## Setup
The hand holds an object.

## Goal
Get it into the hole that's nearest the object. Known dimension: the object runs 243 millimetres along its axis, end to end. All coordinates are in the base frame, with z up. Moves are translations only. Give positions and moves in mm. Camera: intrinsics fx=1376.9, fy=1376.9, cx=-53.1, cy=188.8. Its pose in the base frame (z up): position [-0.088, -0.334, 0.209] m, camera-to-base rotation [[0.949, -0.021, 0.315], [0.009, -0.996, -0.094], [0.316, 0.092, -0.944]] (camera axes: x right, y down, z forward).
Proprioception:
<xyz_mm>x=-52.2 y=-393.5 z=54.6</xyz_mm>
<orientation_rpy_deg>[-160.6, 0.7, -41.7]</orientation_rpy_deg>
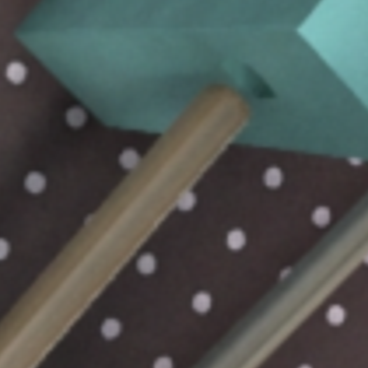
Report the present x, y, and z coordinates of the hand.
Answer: x=-52.2 y=-393.5 z=54.6

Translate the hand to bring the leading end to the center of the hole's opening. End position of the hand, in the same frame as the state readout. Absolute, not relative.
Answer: x=-51.5 y=-391.6 z=56.4
